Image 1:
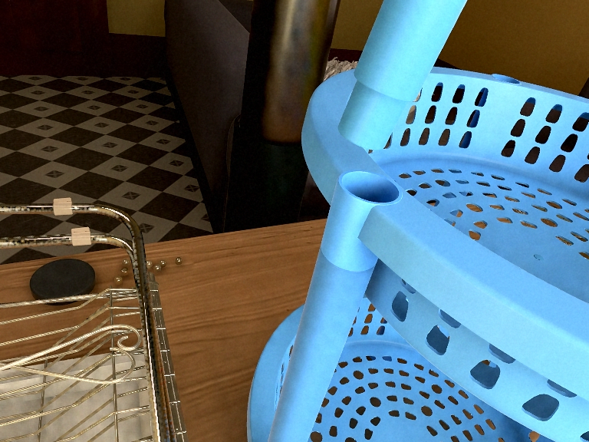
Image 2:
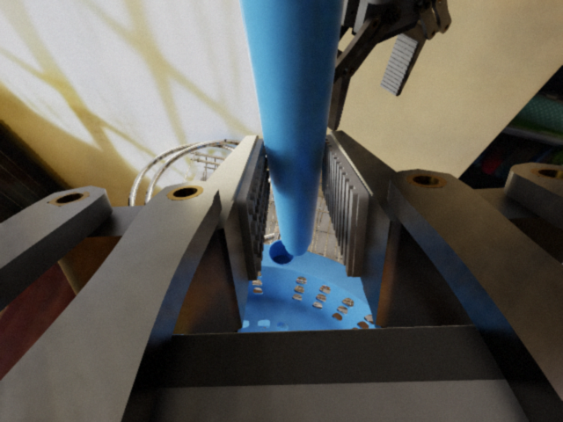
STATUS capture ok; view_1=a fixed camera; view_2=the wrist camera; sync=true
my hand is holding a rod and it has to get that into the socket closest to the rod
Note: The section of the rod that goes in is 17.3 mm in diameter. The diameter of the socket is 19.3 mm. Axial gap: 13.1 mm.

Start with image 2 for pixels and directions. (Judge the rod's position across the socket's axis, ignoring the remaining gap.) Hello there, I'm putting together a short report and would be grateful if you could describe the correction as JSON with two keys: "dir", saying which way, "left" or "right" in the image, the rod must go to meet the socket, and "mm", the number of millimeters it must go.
{"dir": "left", "mm": 10.3}
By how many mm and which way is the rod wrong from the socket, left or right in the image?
10.3 mm right
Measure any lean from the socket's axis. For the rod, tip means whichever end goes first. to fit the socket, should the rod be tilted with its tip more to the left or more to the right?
left
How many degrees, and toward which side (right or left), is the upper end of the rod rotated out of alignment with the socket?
4° to the left
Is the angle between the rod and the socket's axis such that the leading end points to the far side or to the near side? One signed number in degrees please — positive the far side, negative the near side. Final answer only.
8
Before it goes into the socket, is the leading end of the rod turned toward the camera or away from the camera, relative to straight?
away
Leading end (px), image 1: (360, 137)
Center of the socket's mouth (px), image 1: (370, 186)
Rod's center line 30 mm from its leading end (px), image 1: (401, 49)
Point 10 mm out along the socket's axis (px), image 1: (378, 160)
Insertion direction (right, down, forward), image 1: [-0.17, 0.80, 0.57]
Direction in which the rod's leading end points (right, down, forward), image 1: [-0.33, 0.78, 0.54]
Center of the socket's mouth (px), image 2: (282, 252)
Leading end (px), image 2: (296, 244)
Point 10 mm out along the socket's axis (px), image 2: (282, 246)
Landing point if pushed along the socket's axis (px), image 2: (295, 252)
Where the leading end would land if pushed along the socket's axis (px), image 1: (350, 171)
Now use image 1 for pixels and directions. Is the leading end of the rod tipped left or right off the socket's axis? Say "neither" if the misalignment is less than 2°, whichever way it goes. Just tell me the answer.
Left
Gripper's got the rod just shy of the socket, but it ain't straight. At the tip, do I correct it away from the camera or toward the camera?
Away
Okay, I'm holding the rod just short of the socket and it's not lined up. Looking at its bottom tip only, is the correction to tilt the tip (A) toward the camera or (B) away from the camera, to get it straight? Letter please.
B
